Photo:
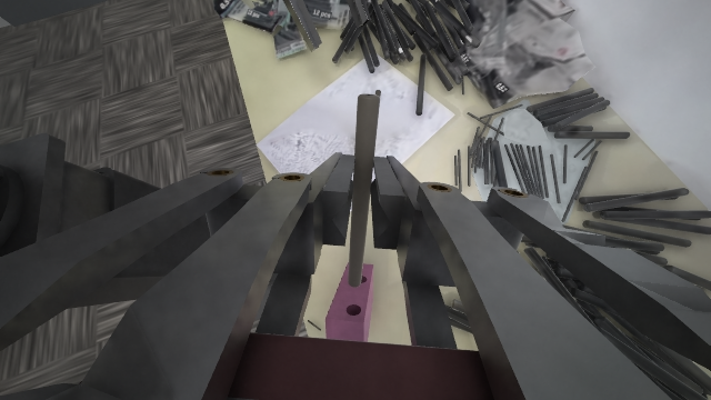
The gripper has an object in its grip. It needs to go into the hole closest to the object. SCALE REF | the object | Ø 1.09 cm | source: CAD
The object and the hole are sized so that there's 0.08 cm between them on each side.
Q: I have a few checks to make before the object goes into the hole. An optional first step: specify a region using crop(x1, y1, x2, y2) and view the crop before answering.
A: crop(310, 220, 430, 340)
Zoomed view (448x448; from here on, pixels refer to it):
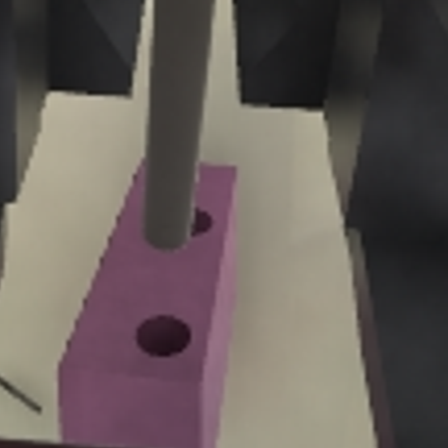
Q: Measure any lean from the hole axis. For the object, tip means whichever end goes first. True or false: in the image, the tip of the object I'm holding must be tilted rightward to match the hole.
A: True
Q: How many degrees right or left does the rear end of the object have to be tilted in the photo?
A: 3.2° left.
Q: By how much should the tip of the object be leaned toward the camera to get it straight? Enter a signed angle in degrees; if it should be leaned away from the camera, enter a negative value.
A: 18.5°
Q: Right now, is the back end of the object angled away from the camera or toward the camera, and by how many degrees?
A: Toward the camera, 18.5 degrees
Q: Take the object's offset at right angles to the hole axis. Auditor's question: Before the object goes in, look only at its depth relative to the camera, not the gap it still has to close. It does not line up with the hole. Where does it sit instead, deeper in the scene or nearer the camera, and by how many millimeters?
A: Deeper in the scene, 2.6 mm
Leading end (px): (166,233)
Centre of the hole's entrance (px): (163,335)
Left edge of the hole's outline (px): (134,335)
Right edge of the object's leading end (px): (191,234)
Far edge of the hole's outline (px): (163,315)
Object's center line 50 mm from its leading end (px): (179,58)
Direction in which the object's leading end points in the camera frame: [-0.05, 0.85, 0.52]
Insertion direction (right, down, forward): [0.01, 0.97, 0.23]
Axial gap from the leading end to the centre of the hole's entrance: 23.7 mm
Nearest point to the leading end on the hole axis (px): (162,240)
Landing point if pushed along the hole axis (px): (167,326)
